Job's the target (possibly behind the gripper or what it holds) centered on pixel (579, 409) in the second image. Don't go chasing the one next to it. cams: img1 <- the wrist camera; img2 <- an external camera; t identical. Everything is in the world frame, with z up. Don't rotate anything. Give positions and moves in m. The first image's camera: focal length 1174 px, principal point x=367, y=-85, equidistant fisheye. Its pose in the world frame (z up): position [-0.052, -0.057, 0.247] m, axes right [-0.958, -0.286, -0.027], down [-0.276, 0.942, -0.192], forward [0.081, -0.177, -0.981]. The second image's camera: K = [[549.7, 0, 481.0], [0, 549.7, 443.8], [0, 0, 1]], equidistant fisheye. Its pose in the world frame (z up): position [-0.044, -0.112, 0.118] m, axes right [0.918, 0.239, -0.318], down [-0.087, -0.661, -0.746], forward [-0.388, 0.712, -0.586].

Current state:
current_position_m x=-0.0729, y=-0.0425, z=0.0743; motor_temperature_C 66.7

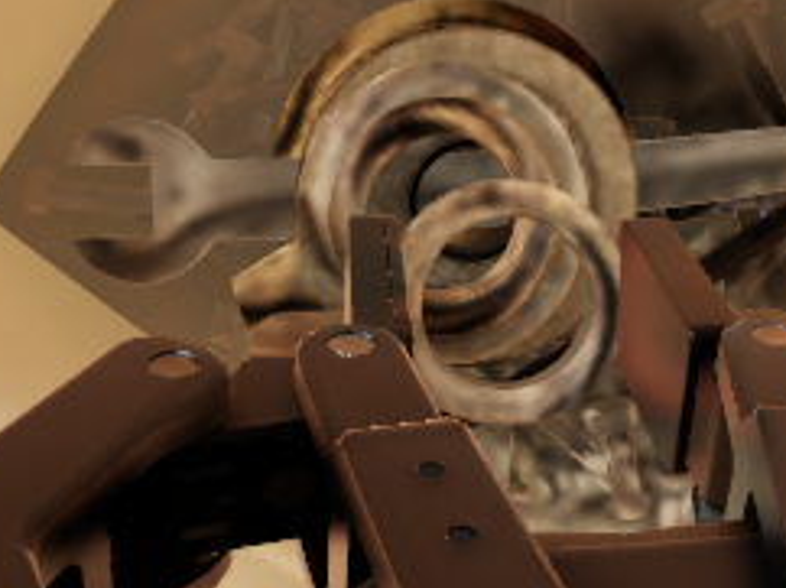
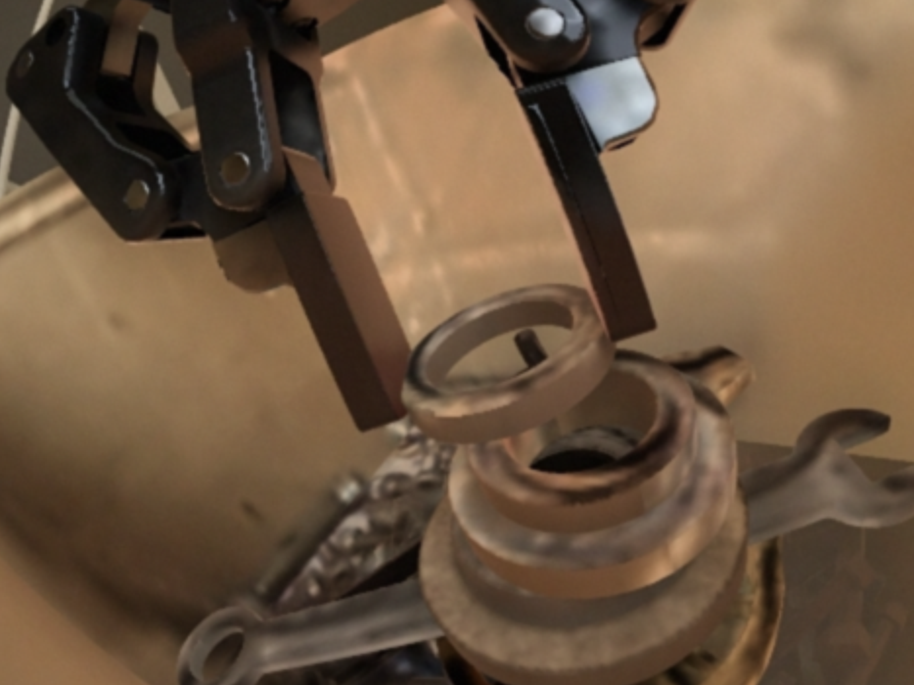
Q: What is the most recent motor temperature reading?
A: 66.7 C

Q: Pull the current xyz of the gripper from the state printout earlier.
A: x=-0.0729, y=-0.0425, z=0.0743

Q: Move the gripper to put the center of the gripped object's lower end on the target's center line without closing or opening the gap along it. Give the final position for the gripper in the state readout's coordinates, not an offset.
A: x=-0.0609, y=-0.0517, z=0.0743
